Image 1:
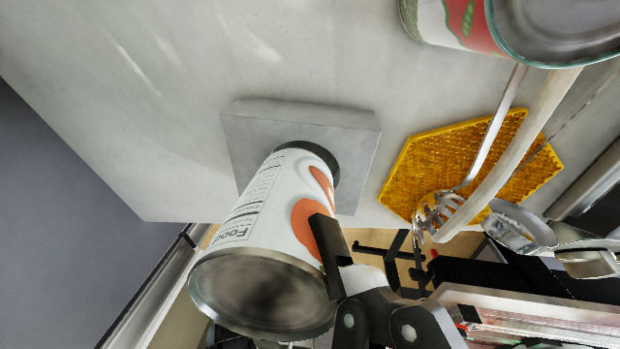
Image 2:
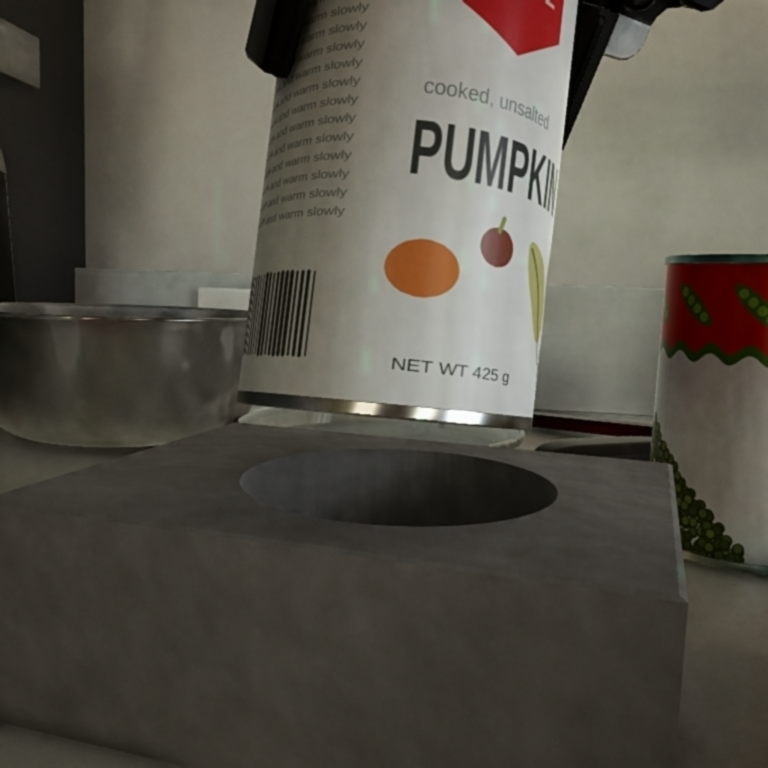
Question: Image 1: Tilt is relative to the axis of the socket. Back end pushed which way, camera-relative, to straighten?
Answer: Away from the camera.
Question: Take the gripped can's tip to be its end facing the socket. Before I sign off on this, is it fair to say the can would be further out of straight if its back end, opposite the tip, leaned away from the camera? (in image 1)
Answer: No
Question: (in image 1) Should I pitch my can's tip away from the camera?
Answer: No.
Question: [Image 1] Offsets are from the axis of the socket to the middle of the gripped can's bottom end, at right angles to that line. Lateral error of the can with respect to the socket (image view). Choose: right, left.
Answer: Left
